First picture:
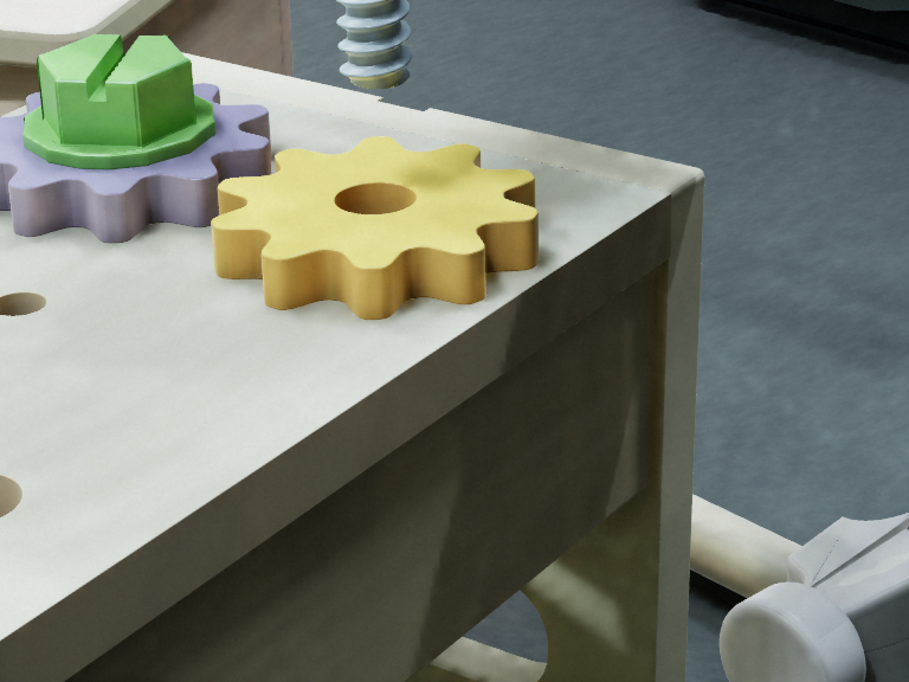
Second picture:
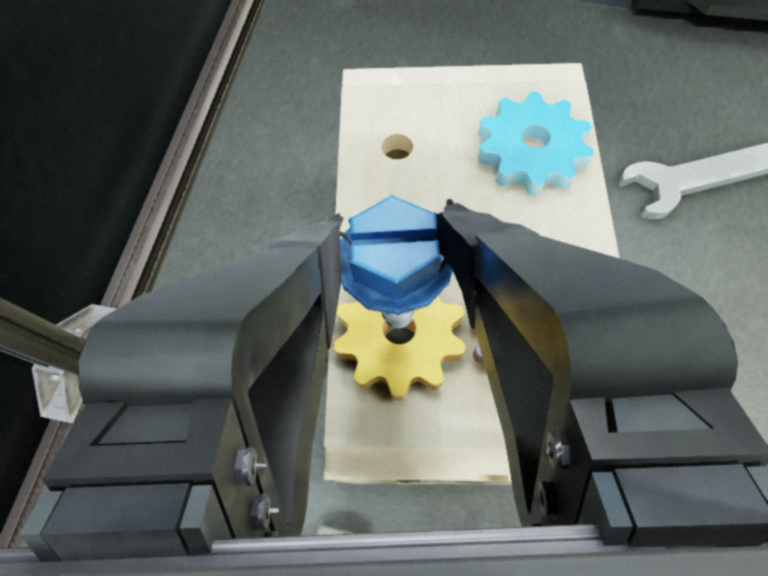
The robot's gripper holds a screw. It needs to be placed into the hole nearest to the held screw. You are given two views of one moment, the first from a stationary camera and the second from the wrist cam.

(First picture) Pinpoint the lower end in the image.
(376, 78)
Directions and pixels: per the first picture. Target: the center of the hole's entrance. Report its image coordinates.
(375, 197)
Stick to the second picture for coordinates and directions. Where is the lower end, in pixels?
(398, 315)
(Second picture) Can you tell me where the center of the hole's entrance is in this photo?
(399, 328)
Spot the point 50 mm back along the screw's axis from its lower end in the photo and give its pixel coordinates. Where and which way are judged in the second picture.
(396, 251)
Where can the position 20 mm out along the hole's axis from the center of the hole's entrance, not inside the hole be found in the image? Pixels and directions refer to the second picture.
(398, 310)
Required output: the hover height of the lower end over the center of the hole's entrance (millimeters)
20.0 mm
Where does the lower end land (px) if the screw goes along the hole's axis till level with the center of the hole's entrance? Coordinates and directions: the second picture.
(399, 332)
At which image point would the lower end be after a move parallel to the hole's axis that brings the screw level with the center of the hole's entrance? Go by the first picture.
(381, 194)
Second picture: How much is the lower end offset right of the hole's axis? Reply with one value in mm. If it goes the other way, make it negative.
0.0
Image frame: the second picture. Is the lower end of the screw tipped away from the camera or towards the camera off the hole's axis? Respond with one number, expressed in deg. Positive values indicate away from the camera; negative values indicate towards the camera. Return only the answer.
-1
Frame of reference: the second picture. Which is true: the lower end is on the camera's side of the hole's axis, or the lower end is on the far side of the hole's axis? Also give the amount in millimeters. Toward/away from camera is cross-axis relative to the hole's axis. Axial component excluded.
Camera's side, 1.7 mm
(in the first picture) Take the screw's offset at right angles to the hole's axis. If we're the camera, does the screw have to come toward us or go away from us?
toward us
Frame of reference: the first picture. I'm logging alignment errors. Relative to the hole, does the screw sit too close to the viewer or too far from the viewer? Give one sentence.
It sits too far from the viewer.
